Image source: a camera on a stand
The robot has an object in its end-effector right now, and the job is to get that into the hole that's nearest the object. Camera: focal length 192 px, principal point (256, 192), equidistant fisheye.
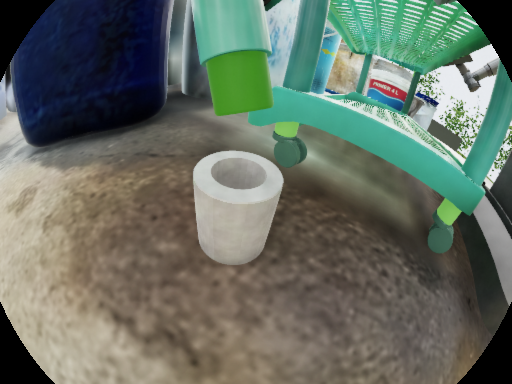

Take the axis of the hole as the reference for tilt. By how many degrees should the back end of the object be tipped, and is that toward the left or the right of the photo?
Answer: 16°, toward the right.
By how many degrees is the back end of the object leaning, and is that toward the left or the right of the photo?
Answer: 16°, toward the left.
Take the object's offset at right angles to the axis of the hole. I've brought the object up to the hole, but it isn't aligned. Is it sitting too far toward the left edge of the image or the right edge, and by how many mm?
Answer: The left edge, 0.8 mm
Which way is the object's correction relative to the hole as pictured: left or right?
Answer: Right
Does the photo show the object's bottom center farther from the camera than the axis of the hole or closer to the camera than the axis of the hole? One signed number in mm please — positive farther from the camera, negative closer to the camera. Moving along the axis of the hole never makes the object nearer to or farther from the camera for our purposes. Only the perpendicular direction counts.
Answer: -5.5
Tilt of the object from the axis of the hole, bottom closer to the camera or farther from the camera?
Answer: Closer
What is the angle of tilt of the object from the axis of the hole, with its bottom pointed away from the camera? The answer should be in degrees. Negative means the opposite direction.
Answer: -12
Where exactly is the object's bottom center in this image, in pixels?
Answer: (244, 110)
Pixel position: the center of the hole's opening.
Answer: (239, 171)
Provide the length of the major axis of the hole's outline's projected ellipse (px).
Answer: 56
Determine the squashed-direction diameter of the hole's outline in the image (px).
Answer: 31
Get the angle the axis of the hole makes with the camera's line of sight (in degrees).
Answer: 57
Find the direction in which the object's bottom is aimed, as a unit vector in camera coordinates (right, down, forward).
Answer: [0.14, 0.87, 0.47]
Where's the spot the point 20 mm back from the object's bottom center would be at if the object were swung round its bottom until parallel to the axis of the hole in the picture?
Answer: (253, 51)
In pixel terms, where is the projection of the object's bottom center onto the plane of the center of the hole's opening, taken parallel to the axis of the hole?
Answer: (236, 178)
